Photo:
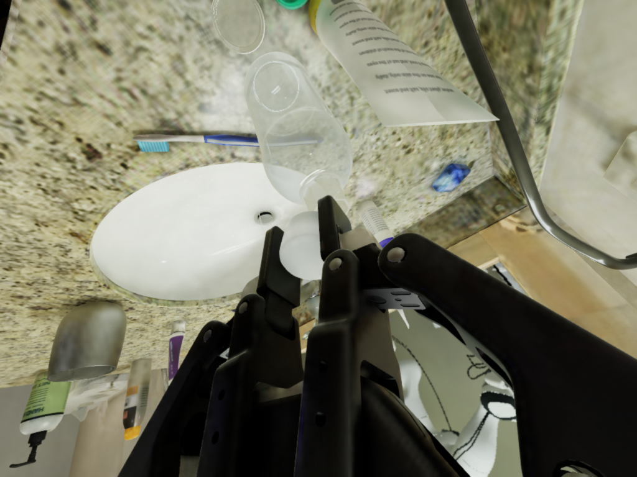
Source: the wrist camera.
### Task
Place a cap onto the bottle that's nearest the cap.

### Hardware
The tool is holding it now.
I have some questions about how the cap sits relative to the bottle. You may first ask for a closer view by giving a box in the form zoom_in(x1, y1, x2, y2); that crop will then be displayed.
zoom_in(250, 190, 390, 330)
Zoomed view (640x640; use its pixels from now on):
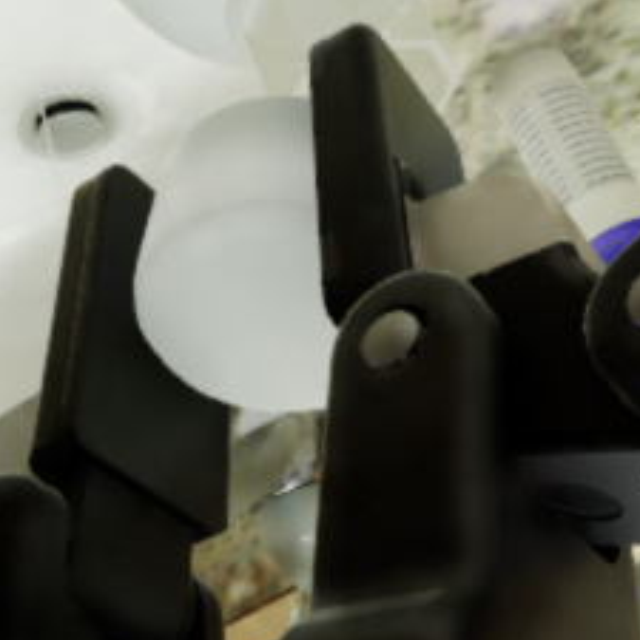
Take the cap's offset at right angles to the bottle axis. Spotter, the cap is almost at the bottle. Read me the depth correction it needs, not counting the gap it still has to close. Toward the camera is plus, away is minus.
-7 mm
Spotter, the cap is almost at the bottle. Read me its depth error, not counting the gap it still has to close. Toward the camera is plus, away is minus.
+7 mm
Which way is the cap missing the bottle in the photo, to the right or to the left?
It's missing it to the left.
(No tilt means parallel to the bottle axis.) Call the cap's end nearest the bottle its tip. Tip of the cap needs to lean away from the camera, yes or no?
No
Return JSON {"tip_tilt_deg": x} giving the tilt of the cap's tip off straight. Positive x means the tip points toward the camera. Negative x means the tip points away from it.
{"tip_tilt_deg": -25}
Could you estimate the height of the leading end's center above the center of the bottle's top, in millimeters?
14 mm
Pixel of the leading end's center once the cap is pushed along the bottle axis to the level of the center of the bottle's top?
(254, 113)
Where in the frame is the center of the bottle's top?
(371, 105)
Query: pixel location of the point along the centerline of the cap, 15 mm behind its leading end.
(276, 293)
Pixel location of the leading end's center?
(287, 208)
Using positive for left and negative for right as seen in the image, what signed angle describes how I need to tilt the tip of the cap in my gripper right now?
13°
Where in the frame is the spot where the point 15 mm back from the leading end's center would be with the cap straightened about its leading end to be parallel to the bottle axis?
(325, 321)
